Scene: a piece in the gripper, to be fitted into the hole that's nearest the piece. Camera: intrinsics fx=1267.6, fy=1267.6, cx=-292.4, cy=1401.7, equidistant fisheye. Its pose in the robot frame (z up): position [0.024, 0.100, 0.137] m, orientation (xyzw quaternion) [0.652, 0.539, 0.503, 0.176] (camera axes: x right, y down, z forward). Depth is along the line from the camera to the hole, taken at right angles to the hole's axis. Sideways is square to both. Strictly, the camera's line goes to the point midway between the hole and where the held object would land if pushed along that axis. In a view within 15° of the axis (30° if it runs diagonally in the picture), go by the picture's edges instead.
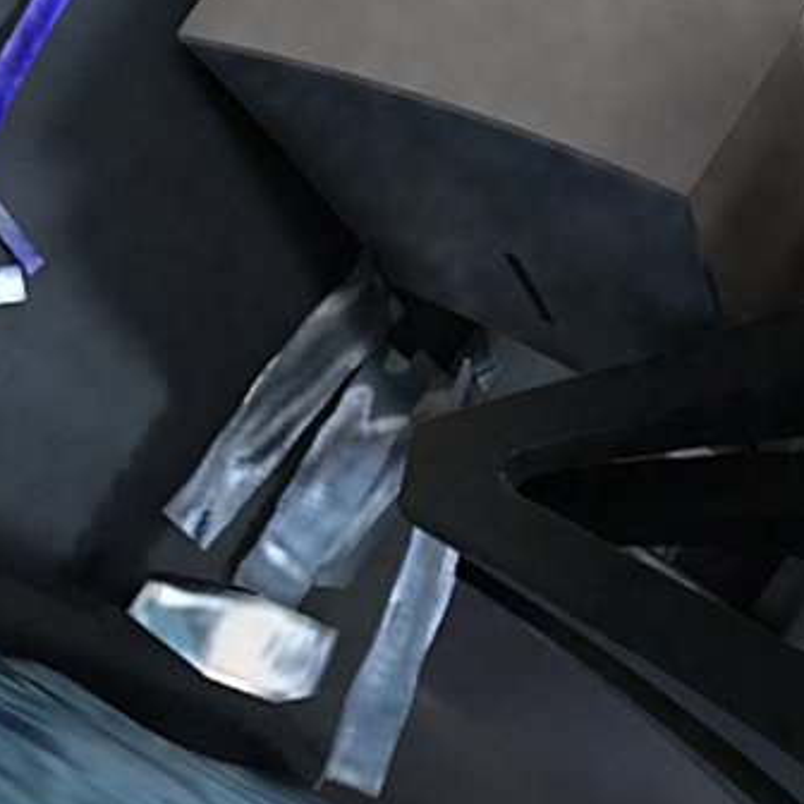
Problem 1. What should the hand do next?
Tilt the piece's tail end 13.7° to the left and 9.2° further from the camera, pivoting on its leading end. Shift the piece 2.4 mm to the left. Then slide it straight in.

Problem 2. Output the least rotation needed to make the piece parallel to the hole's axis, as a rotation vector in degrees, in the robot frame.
[6, 15, 0]

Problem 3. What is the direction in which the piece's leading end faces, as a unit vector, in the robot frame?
[-0.88, 0.37, -0.28]

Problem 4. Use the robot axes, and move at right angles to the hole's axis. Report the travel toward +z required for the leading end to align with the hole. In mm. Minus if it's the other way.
-2.0
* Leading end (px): (485, 389)
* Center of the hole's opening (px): (530, 289)
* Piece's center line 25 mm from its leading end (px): (438, 540)
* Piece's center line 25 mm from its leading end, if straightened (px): (394, 522)
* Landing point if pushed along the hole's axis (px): (545, 300)
